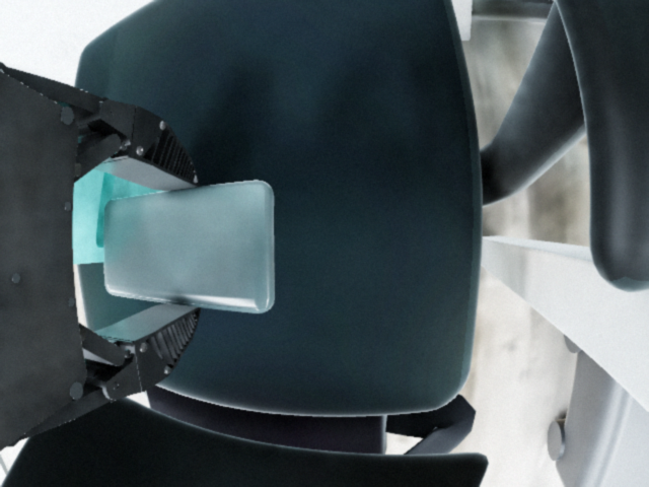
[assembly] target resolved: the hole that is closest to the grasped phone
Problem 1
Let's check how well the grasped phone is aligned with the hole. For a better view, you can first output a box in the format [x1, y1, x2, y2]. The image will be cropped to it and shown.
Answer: [0, 30, 340, 370]
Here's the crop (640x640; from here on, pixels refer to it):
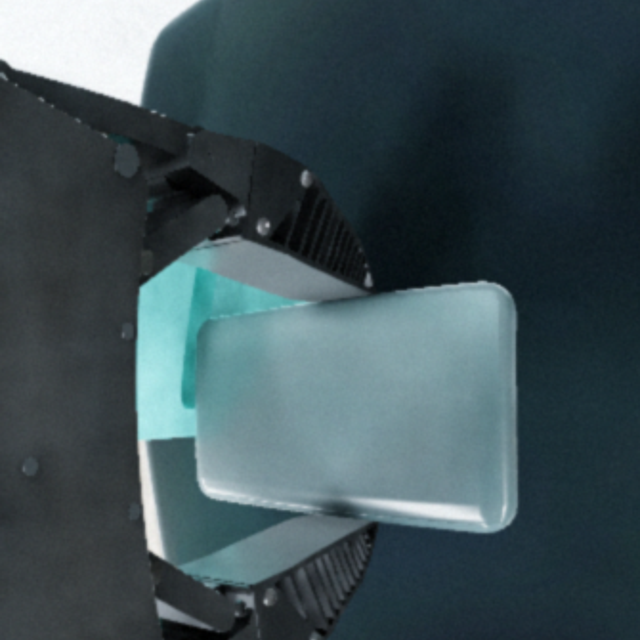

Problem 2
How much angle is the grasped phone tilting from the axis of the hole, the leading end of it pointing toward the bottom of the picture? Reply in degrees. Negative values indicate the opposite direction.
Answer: 11.5

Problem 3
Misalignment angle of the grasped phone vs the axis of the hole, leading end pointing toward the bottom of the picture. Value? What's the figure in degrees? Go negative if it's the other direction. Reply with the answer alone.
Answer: 11.5

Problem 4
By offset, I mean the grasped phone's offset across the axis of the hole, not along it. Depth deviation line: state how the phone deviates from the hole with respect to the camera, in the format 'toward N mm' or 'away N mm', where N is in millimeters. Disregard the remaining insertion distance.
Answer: away 6 mm

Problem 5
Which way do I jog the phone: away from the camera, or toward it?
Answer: toward

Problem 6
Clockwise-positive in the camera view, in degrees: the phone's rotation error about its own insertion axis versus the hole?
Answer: 1.5°
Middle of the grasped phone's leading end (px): (199, 408)
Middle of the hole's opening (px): (199, 321)
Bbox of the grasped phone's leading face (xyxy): [194, 329, 209, 486]
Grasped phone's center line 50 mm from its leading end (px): (287, 408)
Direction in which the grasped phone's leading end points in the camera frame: [-0.96, 0.01, 0.28]
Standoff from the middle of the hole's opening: 0.008 m
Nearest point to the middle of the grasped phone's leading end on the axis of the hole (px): (210, 324)
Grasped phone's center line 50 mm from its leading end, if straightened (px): (285, 440)
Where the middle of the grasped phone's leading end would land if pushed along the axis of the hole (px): (189, 404)
